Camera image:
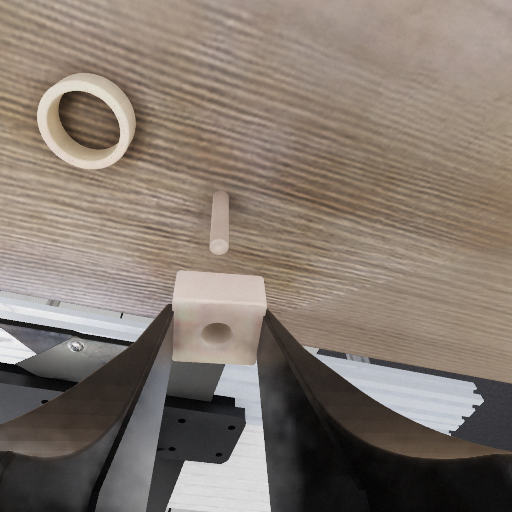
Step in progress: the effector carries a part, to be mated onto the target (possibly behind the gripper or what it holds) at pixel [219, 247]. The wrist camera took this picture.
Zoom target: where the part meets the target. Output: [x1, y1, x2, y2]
[130, 170, 330, 370]
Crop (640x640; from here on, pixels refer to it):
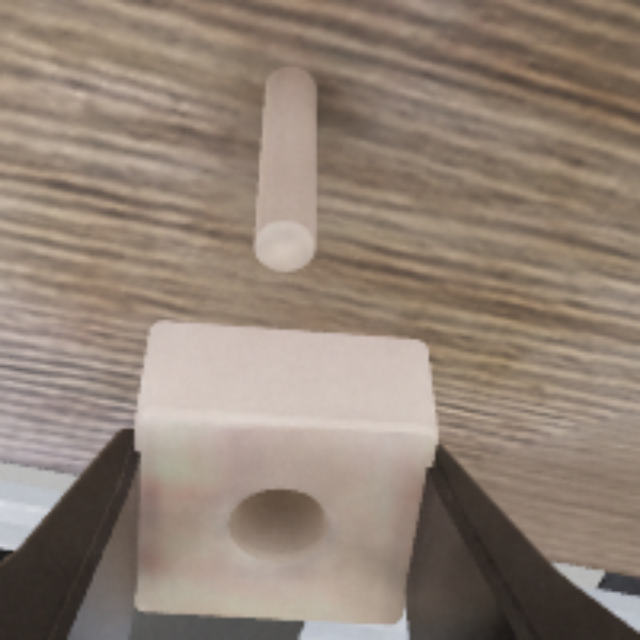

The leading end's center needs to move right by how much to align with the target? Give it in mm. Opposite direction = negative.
0

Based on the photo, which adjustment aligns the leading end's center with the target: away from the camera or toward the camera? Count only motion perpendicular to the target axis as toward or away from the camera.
Away

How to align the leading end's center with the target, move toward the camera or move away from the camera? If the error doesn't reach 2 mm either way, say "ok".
Away

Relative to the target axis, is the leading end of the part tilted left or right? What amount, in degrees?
0.3° left

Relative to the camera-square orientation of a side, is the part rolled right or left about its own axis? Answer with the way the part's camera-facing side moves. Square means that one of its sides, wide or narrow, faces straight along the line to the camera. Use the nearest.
Right

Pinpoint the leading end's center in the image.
(280, 430)

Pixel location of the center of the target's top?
(284, 247)

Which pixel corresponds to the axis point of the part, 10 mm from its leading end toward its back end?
(279, 491)

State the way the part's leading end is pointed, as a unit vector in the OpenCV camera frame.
[-0.06, -0.56, 0.83]

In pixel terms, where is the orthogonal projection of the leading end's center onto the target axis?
(276, 455)

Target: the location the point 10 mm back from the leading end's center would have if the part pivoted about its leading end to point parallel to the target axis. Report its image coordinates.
(278, 492)

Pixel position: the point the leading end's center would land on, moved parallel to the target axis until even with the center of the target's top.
(288, 225)
